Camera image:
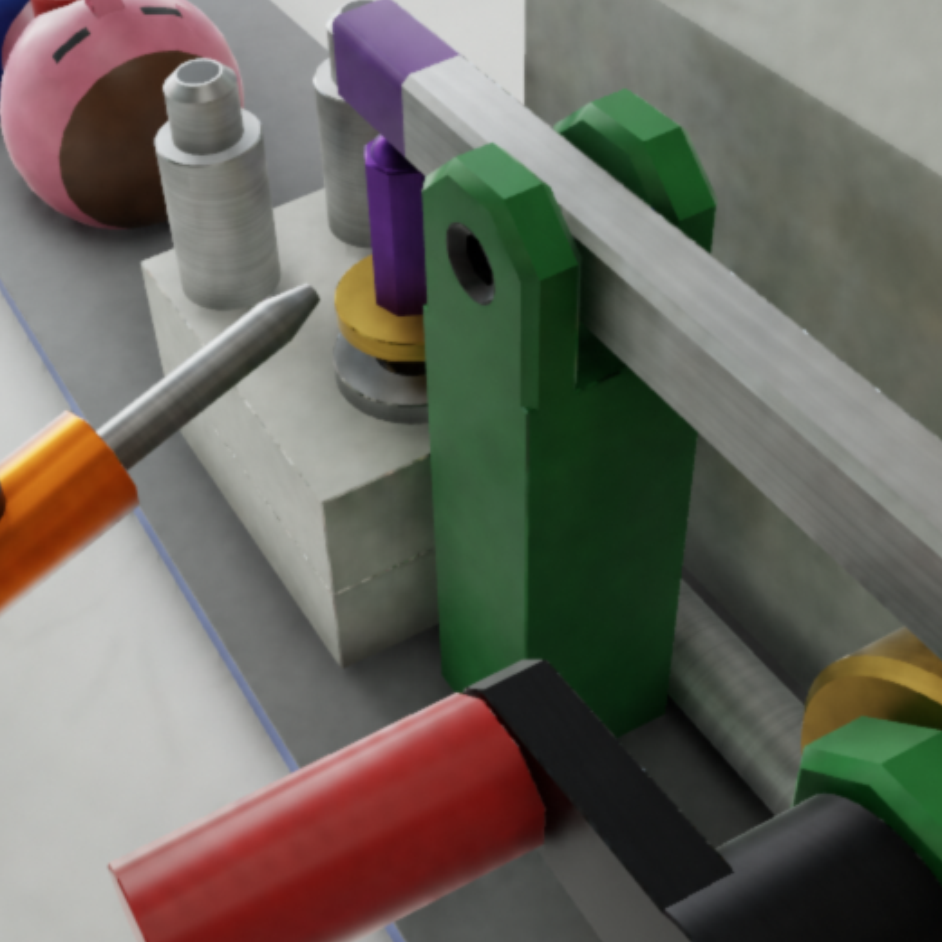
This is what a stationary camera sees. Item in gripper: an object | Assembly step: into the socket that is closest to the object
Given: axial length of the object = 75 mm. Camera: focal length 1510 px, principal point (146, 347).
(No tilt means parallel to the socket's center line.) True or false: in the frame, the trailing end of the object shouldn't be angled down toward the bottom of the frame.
True
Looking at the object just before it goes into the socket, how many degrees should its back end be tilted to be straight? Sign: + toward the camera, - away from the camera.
-4°
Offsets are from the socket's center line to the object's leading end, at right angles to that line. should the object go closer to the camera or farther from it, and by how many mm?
closer to the camera, 9.3 mm
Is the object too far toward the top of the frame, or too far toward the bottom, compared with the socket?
Too far toward the top
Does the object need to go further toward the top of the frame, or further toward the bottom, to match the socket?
Further toward the bottom
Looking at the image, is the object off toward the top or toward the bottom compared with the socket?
It's off toward the top of the image.
